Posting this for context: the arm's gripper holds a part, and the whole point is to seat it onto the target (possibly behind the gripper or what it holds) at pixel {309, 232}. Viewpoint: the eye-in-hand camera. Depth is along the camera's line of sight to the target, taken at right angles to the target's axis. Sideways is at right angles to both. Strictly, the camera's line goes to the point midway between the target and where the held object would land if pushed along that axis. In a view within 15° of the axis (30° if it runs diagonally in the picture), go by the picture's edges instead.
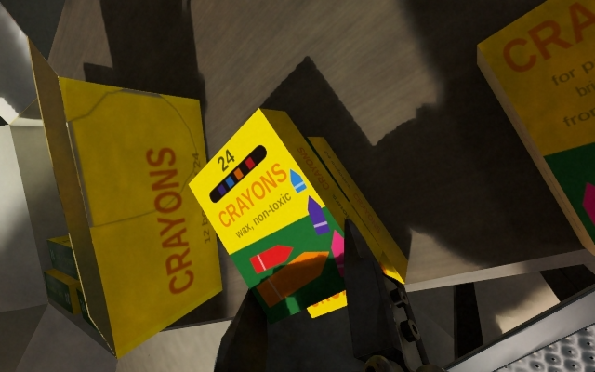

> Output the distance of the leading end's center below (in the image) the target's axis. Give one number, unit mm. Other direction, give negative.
-19
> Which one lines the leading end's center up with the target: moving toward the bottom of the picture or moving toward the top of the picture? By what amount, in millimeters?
19 mm down
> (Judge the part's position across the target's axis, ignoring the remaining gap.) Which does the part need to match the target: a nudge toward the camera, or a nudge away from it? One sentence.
It needs a nudge toward the camera.
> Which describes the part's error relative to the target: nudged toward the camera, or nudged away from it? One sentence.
It's nudged away from the camera.
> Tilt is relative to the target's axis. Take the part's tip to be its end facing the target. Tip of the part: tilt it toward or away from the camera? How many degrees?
Toward, 5°
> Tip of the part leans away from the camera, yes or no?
Yes
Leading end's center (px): [289, 208]
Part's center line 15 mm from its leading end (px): [276, 214]
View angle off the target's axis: 35°
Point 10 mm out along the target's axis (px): [301, 237]
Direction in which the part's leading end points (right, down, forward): [0.45, -0.13, 0.89]
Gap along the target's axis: 5 mm
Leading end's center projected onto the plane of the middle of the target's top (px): [293, 206]
